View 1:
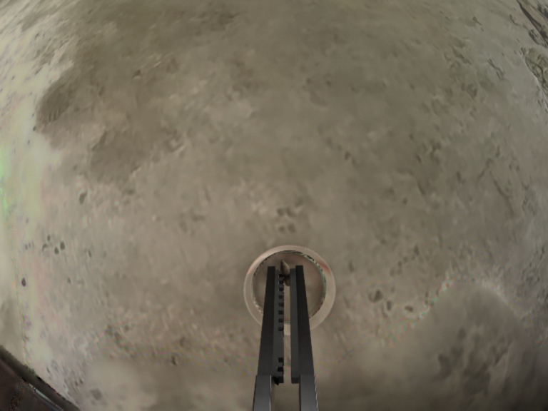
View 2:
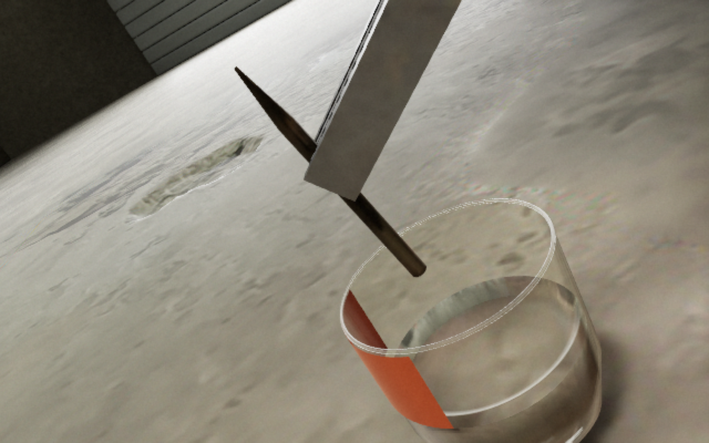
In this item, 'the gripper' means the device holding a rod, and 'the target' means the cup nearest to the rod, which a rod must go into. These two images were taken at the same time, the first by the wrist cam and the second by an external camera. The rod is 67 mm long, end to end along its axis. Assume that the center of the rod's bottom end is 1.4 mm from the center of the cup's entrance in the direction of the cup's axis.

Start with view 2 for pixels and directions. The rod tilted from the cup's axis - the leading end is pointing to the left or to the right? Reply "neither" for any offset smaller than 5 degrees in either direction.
Right
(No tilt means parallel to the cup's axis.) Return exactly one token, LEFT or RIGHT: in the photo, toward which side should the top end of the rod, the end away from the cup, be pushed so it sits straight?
RIGHT
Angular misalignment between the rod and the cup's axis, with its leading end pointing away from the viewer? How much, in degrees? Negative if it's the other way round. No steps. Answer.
1
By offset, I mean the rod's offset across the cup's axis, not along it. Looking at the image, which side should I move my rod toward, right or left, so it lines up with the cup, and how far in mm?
Right, 5 mm
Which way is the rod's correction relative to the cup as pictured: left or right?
Right
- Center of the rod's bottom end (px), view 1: [288, 283]
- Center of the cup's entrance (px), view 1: [289, 290]
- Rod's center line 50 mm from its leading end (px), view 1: [284, 268]
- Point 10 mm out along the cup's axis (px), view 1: [290, 291]
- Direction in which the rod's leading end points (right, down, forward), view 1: [0.09, 0.41, 0.91]
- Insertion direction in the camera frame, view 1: [0.03, 0.23, 0.97]
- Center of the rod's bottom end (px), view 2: [420, 271]
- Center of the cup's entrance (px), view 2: [439, 266]
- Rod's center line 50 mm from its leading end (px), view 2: [288, 126]
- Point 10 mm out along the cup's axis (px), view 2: [422, 235]
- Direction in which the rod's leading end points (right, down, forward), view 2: [0.63, 0.68, 0.38]
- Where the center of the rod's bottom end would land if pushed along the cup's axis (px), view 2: [422, 275]
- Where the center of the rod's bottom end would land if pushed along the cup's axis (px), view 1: [288, 282]
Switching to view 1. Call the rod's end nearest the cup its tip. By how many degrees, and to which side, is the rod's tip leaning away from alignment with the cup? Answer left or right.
3 degrees, right
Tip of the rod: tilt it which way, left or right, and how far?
3° to the left
